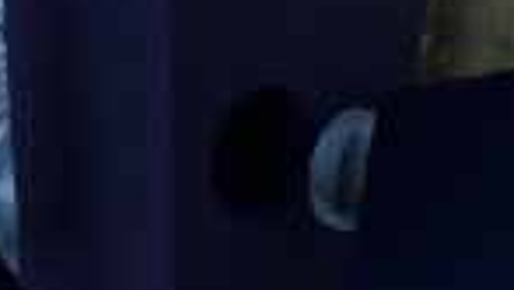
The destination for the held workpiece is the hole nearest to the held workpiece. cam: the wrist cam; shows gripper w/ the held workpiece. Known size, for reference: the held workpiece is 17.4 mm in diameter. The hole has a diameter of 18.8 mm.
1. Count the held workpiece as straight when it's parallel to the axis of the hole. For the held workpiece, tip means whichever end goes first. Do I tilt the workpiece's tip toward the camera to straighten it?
No.

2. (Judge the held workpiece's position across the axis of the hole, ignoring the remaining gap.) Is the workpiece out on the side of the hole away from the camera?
Yes

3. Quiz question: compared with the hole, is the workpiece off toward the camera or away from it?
Away from it
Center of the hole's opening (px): (267, 155)
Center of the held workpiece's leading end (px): (346, 168)
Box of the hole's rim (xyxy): [210, 85, 316, 224]
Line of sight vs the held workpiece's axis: 55 degrees
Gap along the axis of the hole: 3 mm
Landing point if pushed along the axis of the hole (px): (330, 164)
